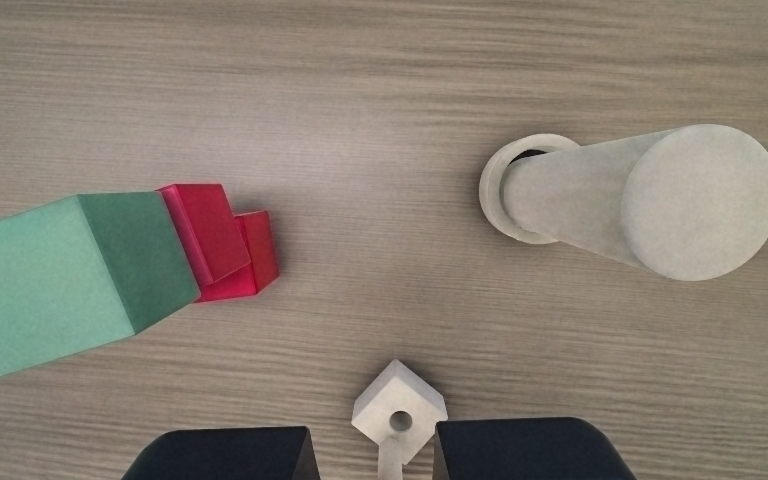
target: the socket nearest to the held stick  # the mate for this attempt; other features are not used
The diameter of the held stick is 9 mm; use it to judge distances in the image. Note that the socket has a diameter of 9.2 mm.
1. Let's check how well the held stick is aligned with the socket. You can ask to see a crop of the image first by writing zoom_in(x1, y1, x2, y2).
zoom_in(340, 370, 450, 480)
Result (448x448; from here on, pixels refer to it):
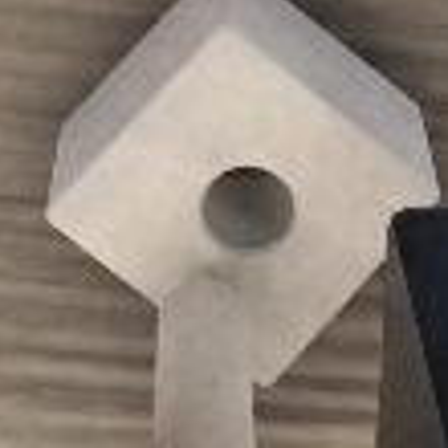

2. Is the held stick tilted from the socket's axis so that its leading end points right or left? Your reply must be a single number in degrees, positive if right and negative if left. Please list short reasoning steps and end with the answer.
Leading end at [203, 317]
10 mm back along its center line: [203, 385]
If it were straight, that would be at [202, 389]
The difference has a component of 1.6 px right
At about 10.57 px/mm, that's 1.6 / 10.57 = 0.2 mm
Its back end leans asin(0.2 / 10) = 1° that way, so its leading end points left
Answer: -1

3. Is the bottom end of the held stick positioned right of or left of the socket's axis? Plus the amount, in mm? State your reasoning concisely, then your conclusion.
Leading end at [203, 317], socket at [248, 212]
Gap along the axis ≈ 3.2 mm
Pushed straight in, it lands at [203, 296]
Its miss has a component of 45.5 px left
Scale that way ≈ 9.77 px/mm
Offset = 45.5 / 9.77 = 4.7 mm
Answer: left, 4.7 mm

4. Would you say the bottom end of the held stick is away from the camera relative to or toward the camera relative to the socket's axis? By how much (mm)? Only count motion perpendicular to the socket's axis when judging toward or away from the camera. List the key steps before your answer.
Leading end at [203, 317], socket at [248, 212]
Gap along the axis ≈ 3.2 mm
Pushed straight in, it lands at [203, 296]
Its miss has a component of 83.9 px away from the camera
Scale that way ≈ 8.96 px/mm
Offset = 83.9 / 8.96 = 9.4 mm
Answer: away, 9.4 mm

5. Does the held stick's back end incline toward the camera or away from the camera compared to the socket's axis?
toward

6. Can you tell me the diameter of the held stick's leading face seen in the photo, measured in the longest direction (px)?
89 px

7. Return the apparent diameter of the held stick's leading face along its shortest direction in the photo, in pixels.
83 px

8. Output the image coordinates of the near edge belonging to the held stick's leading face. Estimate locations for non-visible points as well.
[202, 275]

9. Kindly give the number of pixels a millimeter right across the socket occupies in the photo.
9.8

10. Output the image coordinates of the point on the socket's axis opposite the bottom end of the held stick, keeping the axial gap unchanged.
[248, 232]
